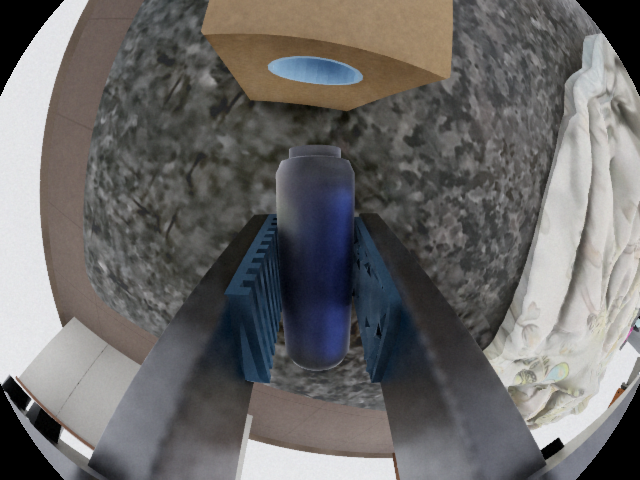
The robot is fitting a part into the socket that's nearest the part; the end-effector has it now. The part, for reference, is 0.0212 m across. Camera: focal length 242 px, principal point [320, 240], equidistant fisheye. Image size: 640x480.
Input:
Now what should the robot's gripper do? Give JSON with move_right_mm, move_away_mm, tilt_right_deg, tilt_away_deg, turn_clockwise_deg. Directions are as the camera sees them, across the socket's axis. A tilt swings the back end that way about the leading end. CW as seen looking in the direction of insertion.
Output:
{"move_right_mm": -2.7, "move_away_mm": -0.5, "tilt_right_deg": -7, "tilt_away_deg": 10, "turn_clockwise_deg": 0}
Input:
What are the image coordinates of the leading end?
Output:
[314, 149]
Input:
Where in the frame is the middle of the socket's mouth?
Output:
[315, 72]
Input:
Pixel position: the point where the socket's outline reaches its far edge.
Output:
[314, 82]
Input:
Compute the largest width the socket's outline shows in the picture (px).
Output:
85
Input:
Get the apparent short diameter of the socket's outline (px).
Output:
24
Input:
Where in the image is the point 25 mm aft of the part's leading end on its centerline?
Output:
[315, 239]
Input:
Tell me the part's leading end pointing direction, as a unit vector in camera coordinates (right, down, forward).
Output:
[-0.01, -0.98, -0.21]
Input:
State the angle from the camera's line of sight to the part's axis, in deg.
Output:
81
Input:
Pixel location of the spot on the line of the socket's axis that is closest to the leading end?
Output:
[305, 148]
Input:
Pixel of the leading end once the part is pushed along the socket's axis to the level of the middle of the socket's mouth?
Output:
[325, 74]
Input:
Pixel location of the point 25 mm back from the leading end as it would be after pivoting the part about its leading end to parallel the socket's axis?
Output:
[304, 234]
